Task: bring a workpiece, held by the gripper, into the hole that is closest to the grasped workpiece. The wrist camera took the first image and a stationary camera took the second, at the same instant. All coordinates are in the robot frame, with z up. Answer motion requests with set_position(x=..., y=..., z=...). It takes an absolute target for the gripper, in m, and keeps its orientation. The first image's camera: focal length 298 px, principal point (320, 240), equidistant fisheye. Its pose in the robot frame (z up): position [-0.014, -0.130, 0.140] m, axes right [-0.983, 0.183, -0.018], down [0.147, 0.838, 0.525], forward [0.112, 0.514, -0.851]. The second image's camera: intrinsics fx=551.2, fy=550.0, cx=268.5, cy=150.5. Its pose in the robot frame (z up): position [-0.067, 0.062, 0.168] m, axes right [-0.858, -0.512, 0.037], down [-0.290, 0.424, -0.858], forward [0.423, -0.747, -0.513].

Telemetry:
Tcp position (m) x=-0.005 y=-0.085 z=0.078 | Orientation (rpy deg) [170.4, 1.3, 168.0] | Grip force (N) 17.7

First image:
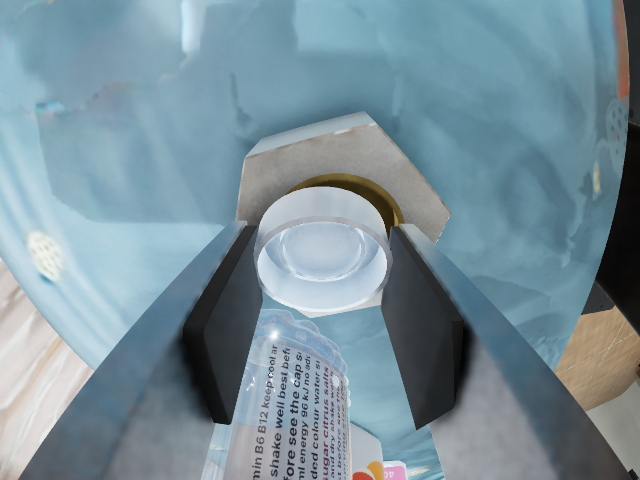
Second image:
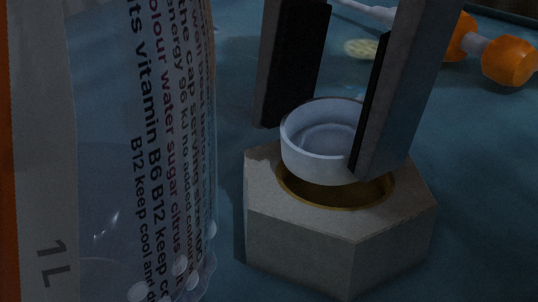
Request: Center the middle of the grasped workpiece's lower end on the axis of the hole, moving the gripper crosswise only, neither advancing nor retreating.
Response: set_position(x=-0.009, y=-0.081, z=0.078)

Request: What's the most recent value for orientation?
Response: [170.4, 1.3, 168.0]
